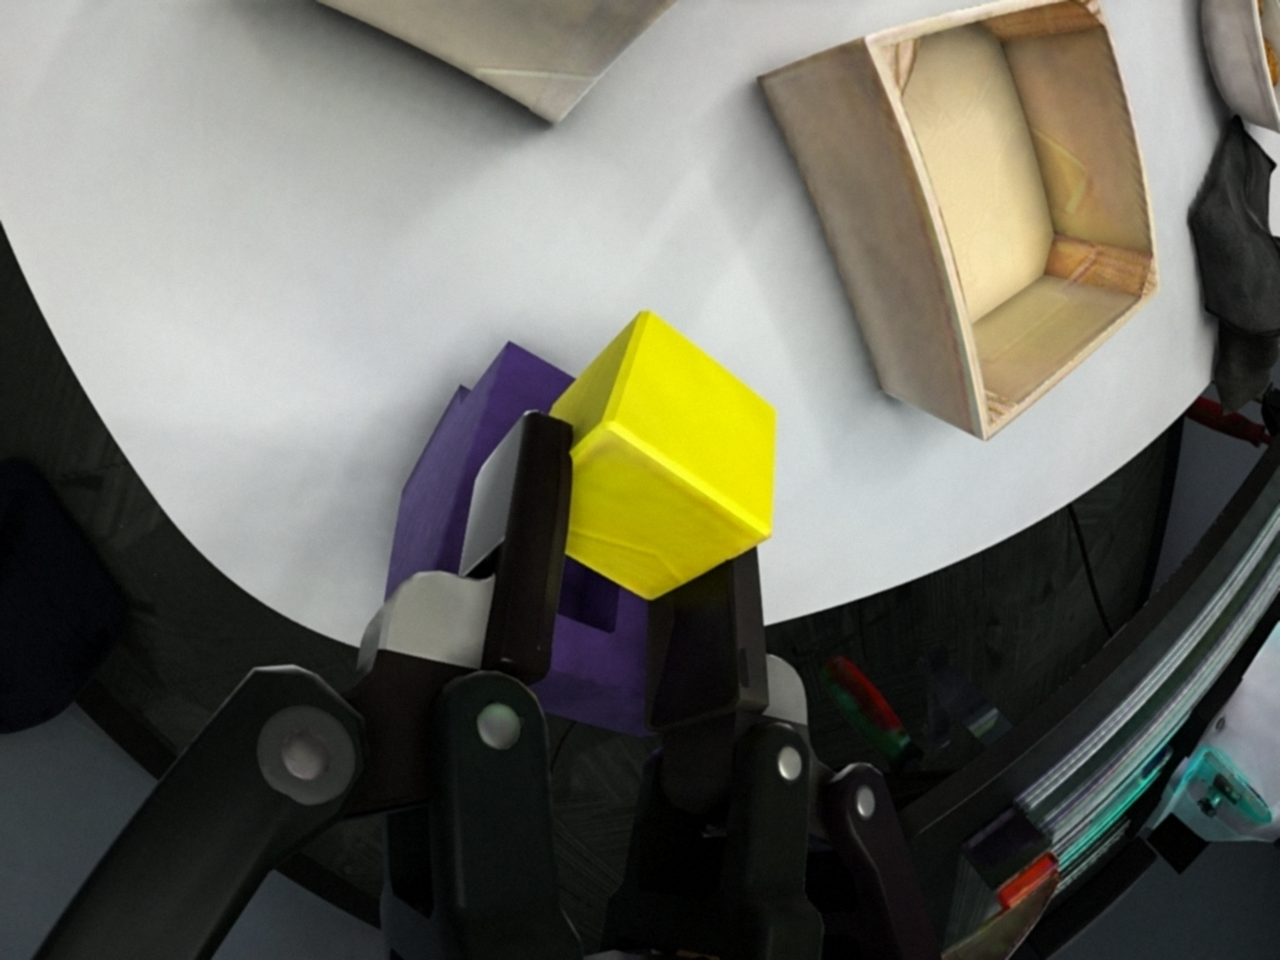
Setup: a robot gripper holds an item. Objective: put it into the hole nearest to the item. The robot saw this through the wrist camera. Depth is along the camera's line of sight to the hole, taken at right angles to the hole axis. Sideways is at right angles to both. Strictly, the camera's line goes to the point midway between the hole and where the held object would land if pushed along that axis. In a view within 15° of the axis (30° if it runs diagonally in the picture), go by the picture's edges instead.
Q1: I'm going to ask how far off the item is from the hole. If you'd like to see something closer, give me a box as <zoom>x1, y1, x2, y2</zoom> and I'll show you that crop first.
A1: <zoom>290, 310, 700, 720</zoom>
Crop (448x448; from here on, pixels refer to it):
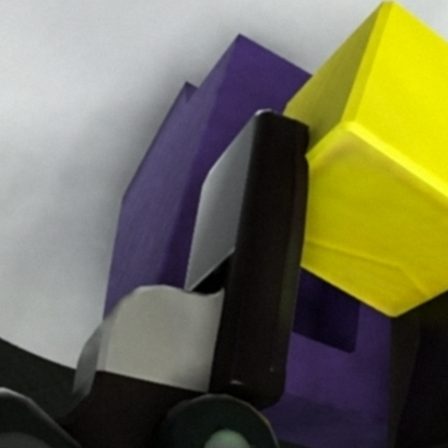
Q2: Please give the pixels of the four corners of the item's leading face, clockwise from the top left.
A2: (285, 104), (419, 194), (393, 321), (231, 229)
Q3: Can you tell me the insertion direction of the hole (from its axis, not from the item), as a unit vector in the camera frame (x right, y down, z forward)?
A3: [-0.60, 0.45, 0.66]
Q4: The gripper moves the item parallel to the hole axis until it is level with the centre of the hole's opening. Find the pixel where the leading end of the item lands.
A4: (279, 253)
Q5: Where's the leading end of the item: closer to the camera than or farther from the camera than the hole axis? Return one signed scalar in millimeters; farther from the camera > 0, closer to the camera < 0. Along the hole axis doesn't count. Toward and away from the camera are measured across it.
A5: -2.3
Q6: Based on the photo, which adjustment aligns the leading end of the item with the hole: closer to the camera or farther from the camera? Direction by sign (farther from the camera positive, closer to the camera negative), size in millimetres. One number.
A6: 2.3
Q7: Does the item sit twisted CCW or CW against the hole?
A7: It sits twisted 7.3° CW.
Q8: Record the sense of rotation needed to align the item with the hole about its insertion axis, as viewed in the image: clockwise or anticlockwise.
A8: anticlockwise
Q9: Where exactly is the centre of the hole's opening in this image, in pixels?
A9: (294, 257)
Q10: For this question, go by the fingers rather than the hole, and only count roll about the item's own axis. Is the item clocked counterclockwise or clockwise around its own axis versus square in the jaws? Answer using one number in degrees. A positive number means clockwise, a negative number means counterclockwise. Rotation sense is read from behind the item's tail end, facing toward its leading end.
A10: 11.6
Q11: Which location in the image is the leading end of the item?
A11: (336, 209)
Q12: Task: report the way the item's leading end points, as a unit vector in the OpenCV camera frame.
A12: [-0.60, 0.45, 0.66]
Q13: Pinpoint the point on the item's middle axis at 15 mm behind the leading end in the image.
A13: (392, 166)
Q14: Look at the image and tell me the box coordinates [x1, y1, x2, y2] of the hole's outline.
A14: [200, 161, 369, 355]
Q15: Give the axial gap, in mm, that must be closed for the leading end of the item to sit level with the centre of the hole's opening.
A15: 19.5 mm
